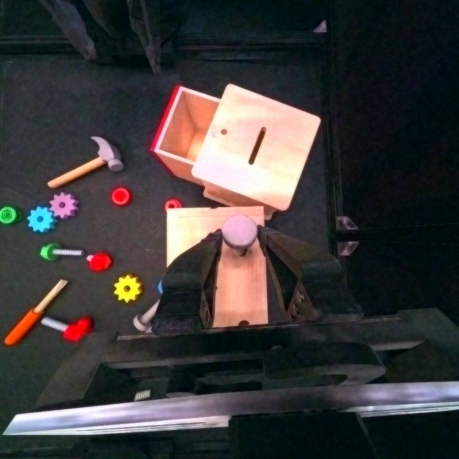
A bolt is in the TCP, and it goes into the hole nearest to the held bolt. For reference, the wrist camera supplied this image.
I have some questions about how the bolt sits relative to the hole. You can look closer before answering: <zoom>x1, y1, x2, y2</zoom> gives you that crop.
<zoom>170, 210, 270, 310</zoom>
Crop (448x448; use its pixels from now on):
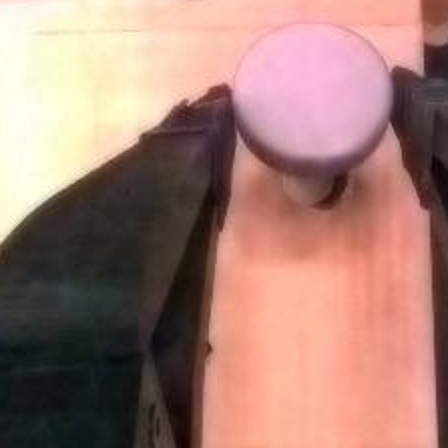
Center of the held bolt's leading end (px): (308,181)
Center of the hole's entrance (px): (324,180)
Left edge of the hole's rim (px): (295,180)
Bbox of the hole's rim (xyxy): [295, 152, 353, 209]
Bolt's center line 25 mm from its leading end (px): (309,145)
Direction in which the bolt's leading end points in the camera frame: [0.04, 0.48, 0.88]
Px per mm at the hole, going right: 3.5
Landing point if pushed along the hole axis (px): (306,180)
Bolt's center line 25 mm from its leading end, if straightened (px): (314,190)
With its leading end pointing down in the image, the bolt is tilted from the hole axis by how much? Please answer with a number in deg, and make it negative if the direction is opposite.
26
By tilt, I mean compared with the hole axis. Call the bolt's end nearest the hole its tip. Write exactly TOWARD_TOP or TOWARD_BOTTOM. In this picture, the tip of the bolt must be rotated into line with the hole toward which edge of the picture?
TOWARD_TOP
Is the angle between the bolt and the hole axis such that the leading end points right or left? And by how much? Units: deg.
2° right
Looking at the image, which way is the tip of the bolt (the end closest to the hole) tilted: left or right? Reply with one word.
right
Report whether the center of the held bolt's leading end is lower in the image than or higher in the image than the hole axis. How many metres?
0.0002 m higher
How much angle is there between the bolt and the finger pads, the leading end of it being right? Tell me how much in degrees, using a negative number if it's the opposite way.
0
